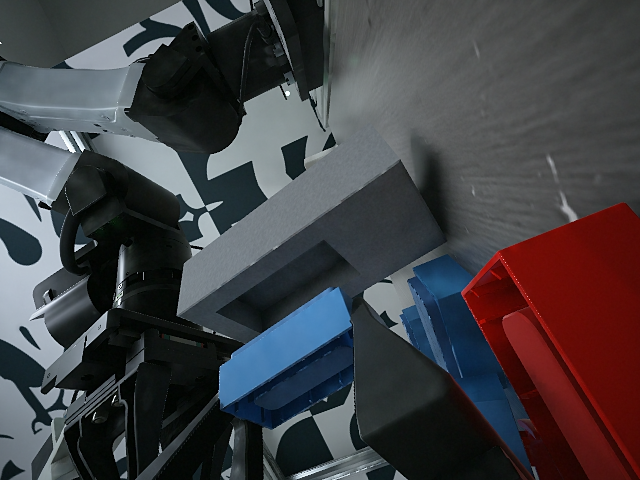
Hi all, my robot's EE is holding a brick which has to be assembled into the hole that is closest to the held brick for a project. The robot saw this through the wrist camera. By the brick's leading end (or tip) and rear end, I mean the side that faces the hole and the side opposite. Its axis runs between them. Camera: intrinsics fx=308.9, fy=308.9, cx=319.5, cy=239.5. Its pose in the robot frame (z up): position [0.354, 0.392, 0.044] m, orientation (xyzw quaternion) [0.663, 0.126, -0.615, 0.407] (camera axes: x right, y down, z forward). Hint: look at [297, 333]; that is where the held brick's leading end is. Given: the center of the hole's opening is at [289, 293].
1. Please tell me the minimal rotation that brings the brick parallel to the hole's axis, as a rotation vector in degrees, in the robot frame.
[0, -3, -6]
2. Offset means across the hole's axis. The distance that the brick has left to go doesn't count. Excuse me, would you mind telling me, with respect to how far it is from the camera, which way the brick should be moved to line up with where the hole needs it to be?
Nearer the camera
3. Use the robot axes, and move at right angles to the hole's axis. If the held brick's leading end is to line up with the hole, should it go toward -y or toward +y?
+y
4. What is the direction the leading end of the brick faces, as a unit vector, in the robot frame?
[-0.99, -0.11, 0.05]
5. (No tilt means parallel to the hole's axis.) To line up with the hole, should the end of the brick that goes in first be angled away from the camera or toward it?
toward
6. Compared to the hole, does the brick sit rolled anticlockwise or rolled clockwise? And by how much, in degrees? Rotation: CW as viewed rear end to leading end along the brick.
clockwise, 1°
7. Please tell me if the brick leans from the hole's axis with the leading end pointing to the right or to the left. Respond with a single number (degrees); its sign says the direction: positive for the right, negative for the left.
-1
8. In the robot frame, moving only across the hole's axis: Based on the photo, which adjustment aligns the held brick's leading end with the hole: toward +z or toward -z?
-z
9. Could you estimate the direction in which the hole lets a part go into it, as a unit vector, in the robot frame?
[-1.00, 0.00, 0.00]
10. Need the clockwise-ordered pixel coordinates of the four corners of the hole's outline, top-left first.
[215, 312], [323, 239], [361, 274], [262, 334]
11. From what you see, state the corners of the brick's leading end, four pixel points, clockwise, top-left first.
[228, 355], [333, 283], [364, 312], [267, 374]
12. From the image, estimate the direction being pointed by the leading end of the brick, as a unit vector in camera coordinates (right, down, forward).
[-0.22, -0.57, 0.79]
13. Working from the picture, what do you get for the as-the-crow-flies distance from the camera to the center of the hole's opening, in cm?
15.5 cm
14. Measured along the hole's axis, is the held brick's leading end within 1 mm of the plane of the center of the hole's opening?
no
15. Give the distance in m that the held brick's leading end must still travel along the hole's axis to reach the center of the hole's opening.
0.0203 m
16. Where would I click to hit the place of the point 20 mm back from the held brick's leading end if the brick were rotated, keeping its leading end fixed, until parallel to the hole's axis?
[305, 376]
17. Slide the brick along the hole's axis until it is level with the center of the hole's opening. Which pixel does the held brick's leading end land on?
[290, 297]
